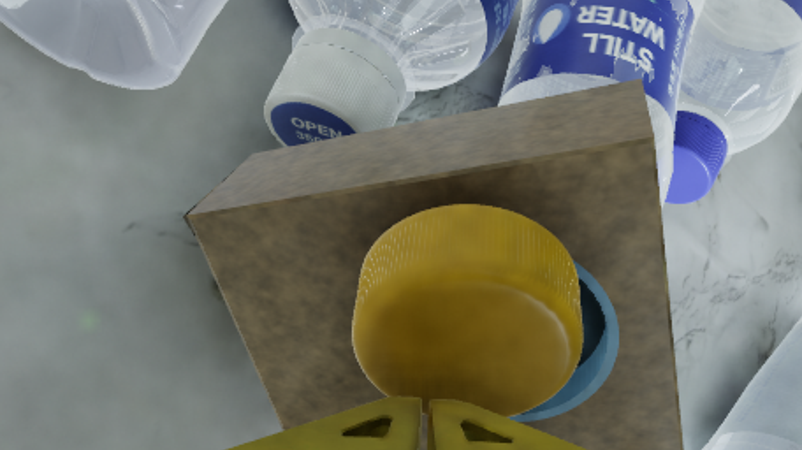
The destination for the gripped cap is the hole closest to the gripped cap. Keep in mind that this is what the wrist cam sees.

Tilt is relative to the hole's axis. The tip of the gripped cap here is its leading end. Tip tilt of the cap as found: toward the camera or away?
As found, the tip is tilted 8.9° toward the camera.
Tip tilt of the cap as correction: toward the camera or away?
As correction, the tip should be tilted 8.9° away from the camera.
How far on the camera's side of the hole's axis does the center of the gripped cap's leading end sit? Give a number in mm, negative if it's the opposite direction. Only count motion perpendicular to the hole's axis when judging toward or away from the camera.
13.6
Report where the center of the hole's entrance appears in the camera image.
[502, 337]
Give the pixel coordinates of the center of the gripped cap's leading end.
[467, 292]
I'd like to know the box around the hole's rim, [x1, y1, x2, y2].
[403, 248, 607, 414]
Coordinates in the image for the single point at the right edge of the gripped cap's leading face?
[575, 305]
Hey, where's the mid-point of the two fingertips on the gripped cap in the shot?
[426, 413]
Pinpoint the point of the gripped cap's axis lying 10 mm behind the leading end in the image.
[465, 344]
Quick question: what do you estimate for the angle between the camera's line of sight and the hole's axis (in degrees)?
35.9
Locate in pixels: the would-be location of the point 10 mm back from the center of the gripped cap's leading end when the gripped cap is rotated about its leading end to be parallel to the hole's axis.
[456, 333]
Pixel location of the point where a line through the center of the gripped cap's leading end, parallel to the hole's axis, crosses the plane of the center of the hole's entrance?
[476, 257]
